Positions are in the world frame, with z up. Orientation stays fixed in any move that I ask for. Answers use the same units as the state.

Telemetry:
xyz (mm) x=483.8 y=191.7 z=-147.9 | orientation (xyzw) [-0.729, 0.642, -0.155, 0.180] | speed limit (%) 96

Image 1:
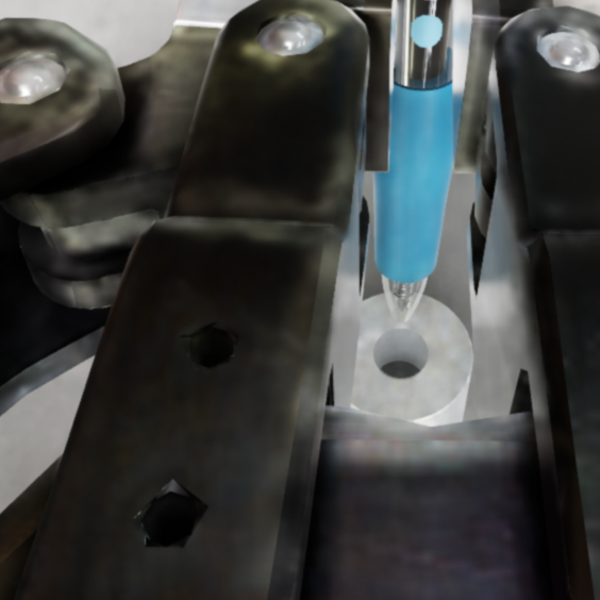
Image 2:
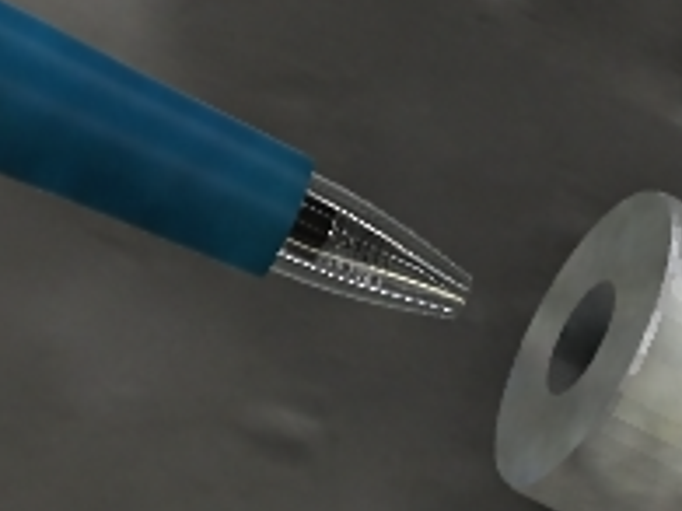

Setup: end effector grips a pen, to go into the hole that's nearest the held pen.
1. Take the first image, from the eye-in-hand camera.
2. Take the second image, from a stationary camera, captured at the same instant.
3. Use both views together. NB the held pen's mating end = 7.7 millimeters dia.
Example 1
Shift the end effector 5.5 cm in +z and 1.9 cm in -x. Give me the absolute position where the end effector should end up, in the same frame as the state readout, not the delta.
x=464.8 y=191.7 z=-92.9
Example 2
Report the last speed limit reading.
96%
